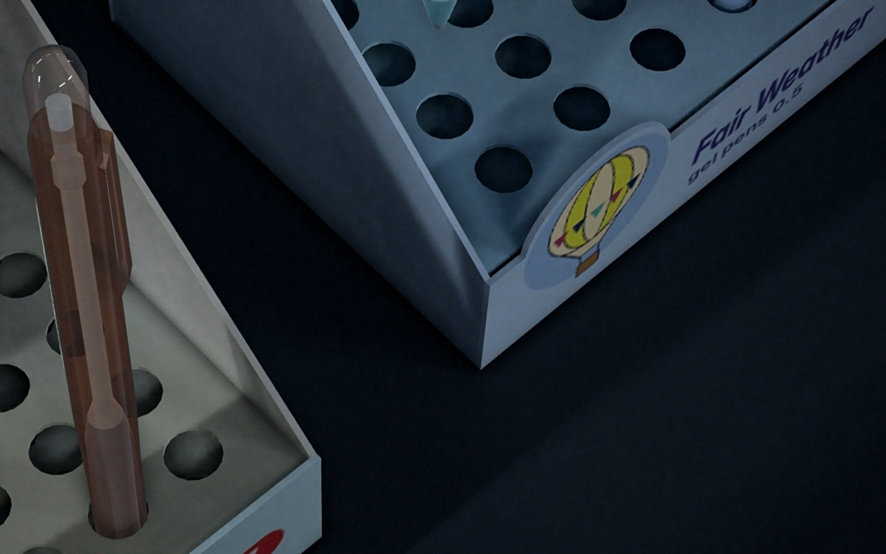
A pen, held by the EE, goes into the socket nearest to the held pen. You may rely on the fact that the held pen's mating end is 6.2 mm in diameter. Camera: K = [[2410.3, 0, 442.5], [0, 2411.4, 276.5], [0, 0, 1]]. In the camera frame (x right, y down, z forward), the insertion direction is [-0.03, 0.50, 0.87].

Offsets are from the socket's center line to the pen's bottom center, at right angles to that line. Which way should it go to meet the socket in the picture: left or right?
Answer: Right

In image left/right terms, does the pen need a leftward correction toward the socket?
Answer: No

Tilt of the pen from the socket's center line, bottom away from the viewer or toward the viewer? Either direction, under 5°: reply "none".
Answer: none

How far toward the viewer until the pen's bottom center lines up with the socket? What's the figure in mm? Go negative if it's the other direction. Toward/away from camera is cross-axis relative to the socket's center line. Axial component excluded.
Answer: 4.0

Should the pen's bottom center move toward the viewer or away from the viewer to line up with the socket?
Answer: toward
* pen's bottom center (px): (439, 24)
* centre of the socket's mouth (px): (444, 115)
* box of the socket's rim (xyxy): [415, 91, 473, 139]
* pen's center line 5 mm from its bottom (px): (439, 9)
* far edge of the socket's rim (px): (445, 91)
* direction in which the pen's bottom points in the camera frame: [-0.01, 0.50, 0.87]
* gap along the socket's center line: 25.4 mm
